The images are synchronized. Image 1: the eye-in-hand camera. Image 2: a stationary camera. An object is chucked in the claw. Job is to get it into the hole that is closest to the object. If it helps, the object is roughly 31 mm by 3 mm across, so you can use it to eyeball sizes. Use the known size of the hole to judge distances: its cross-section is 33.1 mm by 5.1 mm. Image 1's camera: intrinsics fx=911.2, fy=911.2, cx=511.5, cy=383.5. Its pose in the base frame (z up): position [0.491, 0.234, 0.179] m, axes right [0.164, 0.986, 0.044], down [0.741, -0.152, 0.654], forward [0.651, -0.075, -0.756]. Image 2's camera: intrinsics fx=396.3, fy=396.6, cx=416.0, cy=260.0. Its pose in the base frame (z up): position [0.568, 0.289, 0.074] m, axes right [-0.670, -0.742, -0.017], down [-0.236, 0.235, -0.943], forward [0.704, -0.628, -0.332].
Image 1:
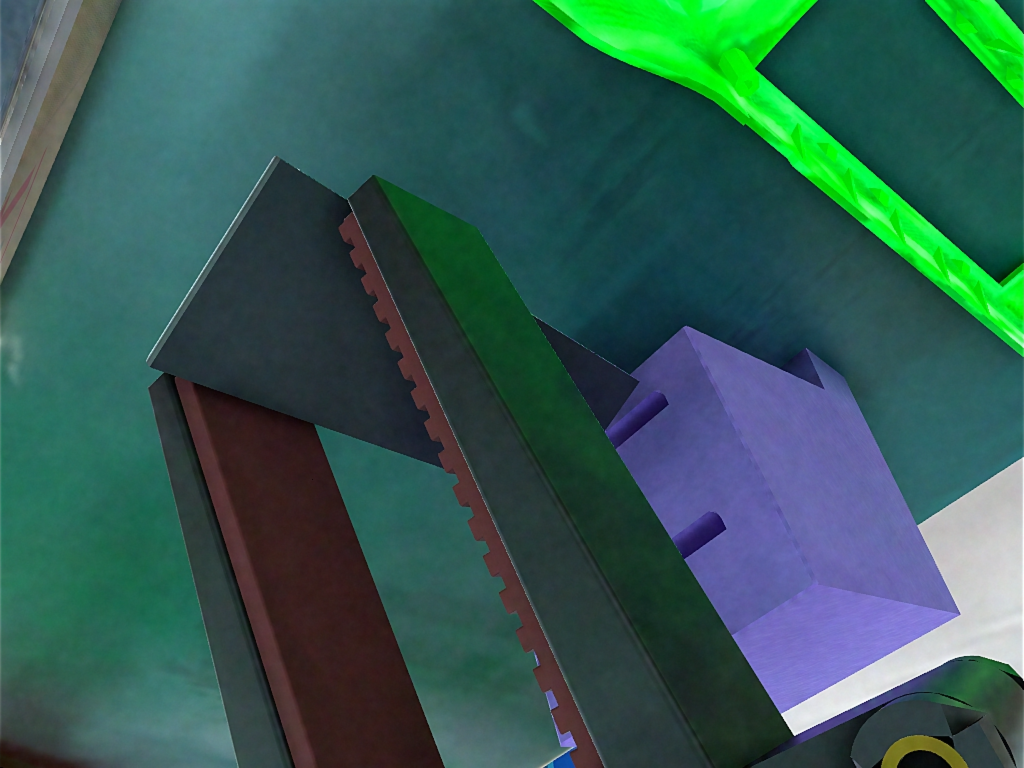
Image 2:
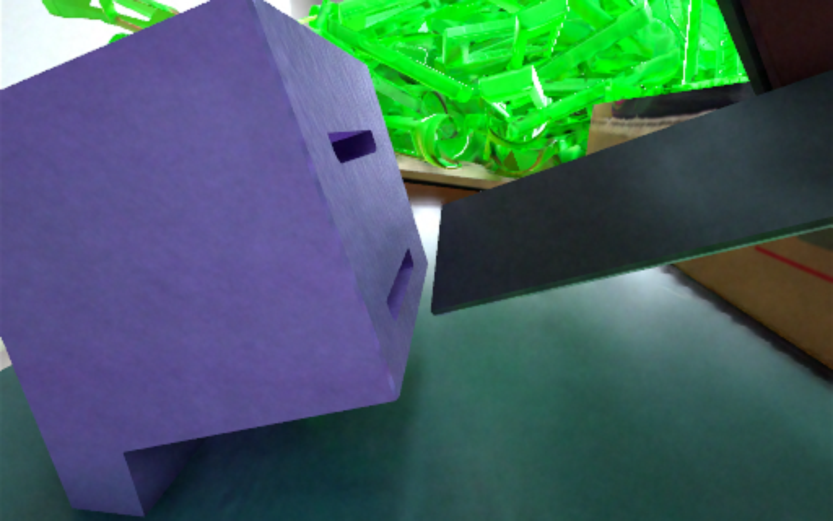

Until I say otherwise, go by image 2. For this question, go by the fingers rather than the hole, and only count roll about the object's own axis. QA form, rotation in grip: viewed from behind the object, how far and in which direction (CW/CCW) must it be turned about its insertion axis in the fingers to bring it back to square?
23° CW
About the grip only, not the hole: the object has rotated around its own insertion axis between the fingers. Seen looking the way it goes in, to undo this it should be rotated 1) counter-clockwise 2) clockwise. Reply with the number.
2
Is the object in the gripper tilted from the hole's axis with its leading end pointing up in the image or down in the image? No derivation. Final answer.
Down
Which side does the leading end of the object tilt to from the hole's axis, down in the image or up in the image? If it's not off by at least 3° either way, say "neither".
neither
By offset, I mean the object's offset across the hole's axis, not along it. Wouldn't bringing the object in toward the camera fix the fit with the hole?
No
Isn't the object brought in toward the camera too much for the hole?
Yes
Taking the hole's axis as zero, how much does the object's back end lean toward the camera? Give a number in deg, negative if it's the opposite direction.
12
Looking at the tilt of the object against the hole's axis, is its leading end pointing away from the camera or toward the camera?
Away
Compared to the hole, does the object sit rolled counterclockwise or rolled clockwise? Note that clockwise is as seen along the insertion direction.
Counterclockwise
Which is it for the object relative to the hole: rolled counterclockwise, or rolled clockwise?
Counterclockwise
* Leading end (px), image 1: (590, 440)
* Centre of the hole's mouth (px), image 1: (609, 441)
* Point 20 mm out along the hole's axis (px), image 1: (542, 420)
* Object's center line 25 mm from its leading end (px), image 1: (520, 407)
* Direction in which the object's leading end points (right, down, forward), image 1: [0.58, 0.29, 0.76]
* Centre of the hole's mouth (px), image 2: (402, 279)
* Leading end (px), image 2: (439, 255)
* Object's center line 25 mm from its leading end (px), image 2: (564, 219)
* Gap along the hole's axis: 10 mm
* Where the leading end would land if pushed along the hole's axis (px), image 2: (396, 266)
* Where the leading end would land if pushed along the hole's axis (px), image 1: (621, 450)
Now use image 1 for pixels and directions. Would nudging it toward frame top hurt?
No
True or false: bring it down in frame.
False
